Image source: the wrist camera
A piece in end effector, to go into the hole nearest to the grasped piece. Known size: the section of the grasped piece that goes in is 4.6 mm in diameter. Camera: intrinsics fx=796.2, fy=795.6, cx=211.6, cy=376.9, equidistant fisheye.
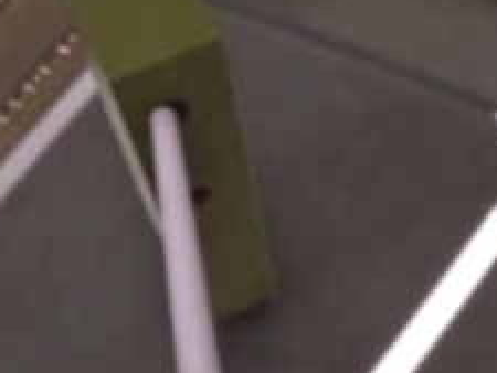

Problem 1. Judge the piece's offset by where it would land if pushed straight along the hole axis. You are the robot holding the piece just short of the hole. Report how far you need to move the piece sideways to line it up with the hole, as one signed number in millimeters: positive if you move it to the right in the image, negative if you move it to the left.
+1.2 mm
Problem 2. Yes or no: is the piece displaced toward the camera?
Yes
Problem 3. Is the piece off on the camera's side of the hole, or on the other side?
the camera's side
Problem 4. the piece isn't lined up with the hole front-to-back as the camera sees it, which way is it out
forward, toward the camera
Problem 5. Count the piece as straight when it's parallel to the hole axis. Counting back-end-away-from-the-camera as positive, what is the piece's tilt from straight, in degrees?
-10 degrees
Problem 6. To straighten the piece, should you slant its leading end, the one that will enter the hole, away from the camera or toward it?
toward
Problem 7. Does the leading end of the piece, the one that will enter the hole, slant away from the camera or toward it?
away
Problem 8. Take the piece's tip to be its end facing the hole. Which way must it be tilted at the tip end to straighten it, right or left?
left
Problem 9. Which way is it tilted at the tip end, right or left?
right
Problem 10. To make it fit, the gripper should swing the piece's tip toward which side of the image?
Left
